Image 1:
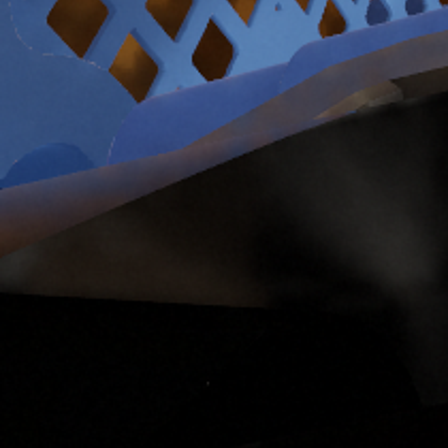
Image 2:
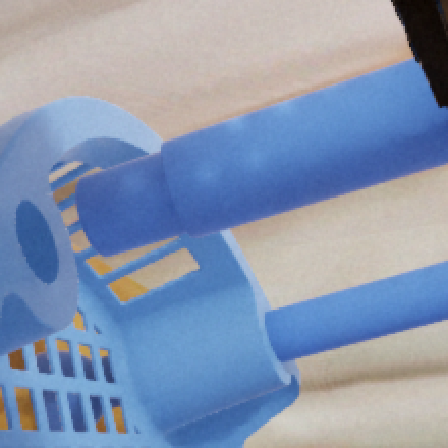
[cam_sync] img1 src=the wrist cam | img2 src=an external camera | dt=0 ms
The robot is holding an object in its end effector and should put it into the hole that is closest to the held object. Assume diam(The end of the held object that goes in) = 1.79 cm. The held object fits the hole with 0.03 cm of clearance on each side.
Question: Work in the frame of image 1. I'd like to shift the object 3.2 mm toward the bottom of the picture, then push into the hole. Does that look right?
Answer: No. Tilt the object's back end 2° toward the bottom of the picture and 2° nearer to the camera, pivoting on its leading end. Then make that move, and slide it straight in.

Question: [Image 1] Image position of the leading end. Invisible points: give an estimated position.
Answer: (151, 178)

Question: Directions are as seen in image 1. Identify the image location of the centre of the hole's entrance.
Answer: (48, 230)

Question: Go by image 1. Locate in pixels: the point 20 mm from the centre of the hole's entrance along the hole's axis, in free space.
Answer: (217, 193)

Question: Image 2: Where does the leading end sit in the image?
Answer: (90, 218)

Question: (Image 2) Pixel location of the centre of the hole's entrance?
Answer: (37, 241)

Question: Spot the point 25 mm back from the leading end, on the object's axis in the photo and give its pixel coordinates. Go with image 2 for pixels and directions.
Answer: (202, 183)

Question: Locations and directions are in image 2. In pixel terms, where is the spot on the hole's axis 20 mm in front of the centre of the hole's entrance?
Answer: (121, 213)

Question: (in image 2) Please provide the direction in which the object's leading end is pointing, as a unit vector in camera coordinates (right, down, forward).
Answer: [-0.89, 0.30, 0.33]

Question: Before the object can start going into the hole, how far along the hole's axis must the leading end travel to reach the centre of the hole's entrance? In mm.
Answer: 12.2 mm

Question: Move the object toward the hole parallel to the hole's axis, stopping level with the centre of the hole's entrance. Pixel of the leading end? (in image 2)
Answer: (40, 235)

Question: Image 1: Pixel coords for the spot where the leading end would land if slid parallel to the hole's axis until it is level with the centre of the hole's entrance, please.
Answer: (50, 200)
